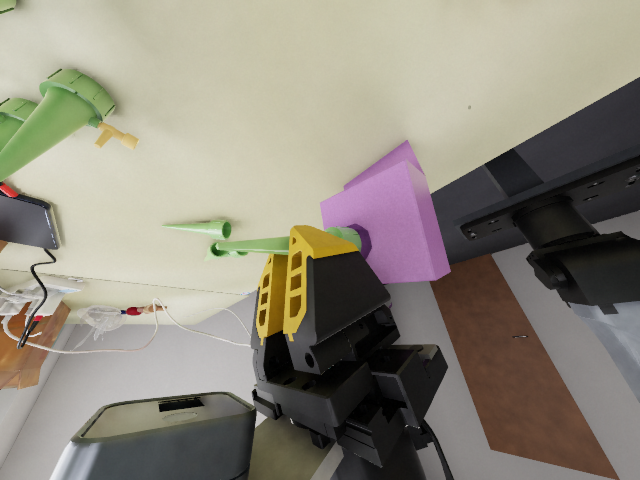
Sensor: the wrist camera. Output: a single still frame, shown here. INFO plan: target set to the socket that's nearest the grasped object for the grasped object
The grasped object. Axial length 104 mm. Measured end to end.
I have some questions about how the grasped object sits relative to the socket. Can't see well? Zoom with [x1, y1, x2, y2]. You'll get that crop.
[200, 160, 410, 370]
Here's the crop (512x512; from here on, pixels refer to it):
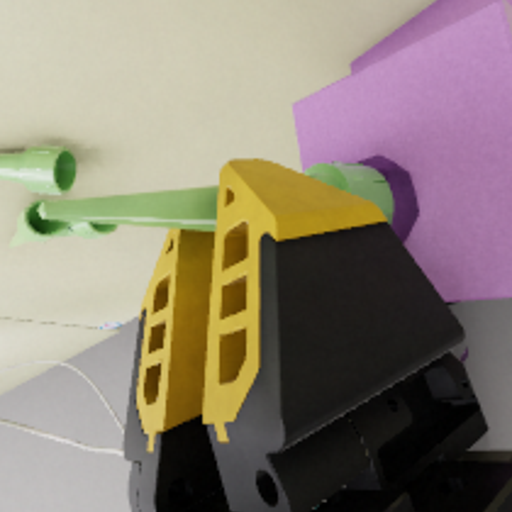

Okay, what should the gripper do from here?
Tilt the grasped object's rear end 6 degrees towards the camera, pivoting on its leading end. Shift the grasped object 2.8 mm towards the camera. Then slide it straight in.
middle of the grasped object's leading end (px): [360, 206]
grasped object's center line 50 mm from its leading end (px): [246, 208]
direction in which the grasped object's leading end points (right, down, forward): [0.77, 0.01, 0.64]
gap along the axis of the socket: 3.8 mm
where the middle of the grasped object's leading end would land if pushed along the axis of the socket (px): [366, 206]
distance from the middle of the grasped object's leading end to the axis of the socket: 2.9 mm
